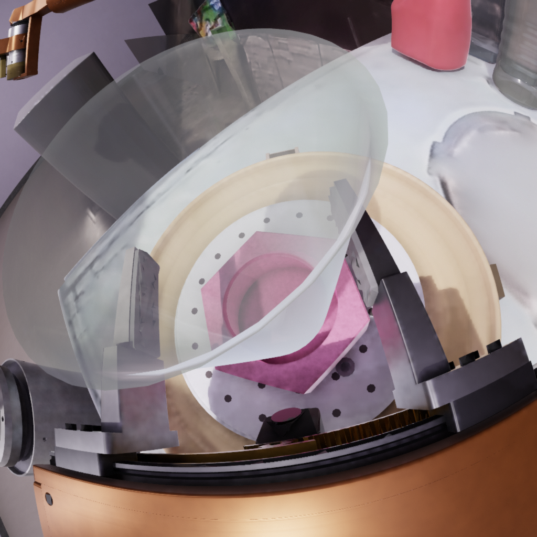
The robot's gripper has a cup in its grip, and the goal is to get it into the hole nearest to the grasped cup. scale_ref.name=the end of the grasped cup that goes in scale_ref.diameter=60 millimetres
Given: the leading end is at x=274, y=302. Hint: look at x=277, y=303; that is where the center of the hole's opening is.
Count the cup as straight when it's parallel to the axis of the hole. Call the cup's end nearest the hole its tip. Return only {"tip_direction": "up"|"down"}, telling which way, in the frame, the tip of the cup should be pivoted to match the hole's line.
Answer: {"tip_direction": "down"}

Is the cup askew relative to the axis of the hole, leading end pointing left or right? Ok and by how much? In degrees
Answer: left, 2°
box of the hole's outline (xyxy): [222, 250, 337, 364]
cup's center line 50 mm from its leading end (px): x=243, y=267
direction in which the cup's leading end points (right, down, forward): [0.23, 0.36, 0.90]
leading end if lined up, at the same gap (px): x=274, y=301
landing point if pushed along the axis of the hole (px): x=276, y=305
